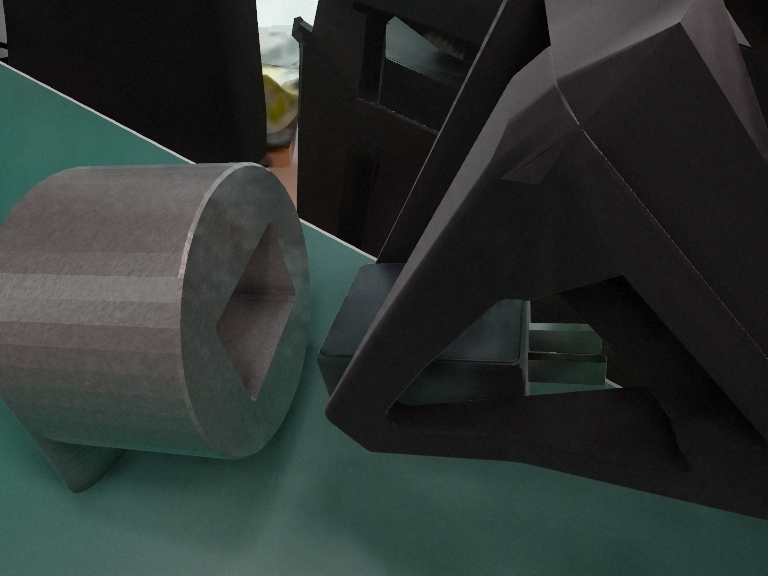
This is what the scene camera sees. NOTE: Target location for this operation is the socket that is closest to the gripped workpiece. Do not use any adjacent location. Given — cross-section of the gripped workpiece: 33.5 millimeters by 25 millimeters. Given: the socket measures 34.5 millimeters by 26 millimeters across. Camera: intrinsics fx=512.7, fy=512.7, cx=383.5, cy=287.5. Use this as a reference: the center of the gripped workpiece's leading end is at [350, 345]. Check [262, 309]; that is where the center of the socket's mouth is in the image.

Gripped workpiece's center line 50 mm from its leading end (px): [578, 353]
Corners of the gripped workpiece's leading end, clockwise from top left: [358, 261], [377, 337], [340, 438], [311, 356]
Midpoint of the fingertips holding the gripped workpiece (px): [366, 363]
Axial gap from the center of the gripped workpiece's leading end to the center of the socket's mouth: 19.8 mm
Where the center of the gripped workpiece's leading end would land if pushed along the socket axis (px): [270, 341]

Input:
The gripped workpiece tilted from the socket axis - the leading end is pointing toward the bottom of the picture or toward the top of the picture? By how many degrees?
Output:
Down, 1°

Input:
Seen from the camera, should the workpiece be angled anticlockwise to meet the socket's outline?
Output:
Yes

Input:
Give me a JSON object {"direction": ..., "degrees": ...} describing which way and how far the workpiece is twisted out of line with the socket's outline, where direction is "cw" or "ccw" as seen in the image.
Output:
{"direction": "cw", "degrees": 8}

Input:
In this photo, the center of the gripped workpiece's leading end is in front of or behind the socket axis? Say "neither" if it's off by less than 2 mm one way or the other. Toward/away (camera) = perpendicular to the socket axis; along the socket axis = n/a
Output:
Behind

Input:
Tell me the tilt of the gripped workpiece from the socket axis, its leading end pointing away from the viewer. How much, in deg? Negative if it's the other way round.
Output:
6

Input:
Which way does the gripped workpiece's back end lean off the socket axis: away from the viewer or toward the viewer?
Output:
Toward
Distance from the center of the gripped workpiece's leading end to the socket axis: 9.4 mm
